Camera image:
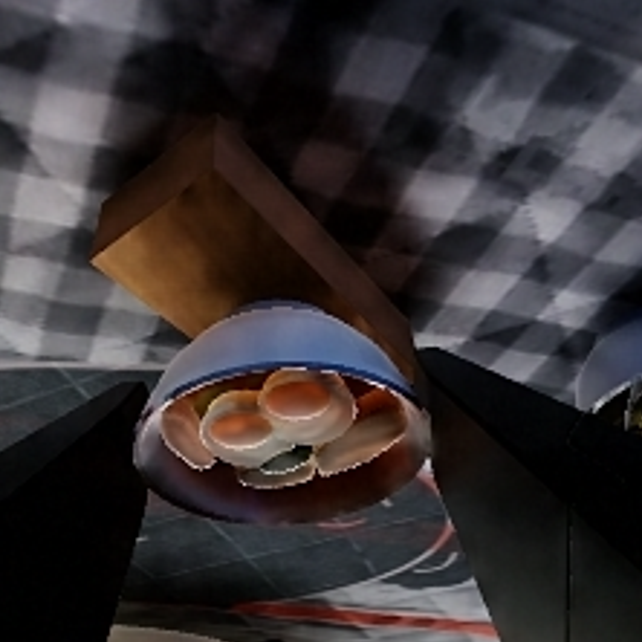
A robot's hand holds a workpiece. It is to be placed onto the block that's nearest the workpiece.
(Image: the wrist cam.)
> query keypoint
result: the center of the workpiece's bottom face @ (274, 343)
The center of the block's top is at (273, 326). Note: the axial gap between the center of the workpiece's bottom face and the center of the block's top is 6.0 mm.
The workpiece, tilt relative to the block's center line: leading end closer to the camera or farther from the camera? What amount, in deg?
0°
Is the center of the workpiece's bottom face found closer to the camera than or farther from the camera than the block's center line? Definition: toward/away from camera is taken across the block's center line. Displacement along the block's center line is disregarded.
closer
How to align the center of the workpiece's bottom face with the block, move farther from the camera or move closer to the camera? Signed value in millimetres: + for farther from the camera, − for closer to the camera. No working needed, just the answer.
+2.9
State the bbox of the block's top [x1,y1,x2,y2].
[75, 168, 434, 433]
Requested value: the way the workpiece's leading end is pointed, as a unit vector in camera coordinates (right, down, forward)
[-0.03, -0.66, 0.75]
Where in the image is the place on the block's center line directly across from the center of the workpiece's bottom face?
(275, 354)
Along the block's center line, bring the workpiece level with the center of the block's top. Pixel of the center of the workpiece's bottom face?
(273, 315)
